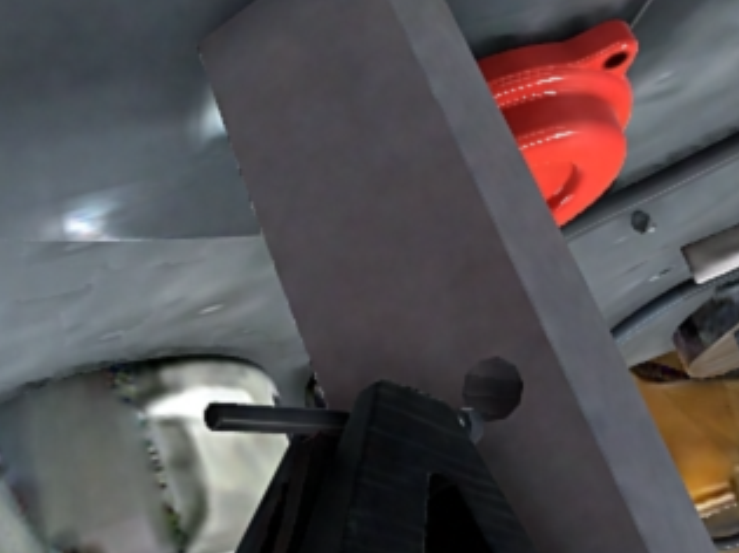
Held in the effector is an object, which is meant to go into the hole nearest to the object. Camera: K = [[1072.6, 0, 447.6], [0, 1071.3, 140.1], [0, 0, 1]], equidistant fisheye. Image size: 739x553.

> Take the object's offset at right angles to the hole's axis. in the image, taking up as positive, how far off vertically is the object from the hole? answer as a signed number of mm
-4.4 mm
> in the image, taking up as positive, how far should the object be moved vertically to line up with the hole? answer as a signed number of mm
+4.4 mm
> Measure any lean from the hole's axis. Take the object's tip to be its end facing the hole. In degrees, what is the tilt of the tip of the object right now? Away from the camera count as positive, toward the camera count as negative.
-12°
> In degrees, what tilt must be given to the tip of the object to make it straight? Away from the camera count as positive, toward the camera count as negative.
+12°
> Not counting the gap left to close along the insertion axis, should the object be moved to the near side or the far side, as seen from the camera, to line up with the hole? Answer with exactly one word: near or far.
near
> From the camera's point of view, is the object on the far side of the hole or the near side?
The far side
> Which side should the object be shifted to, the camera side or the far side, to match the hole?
The camera side, 1.2 mm.
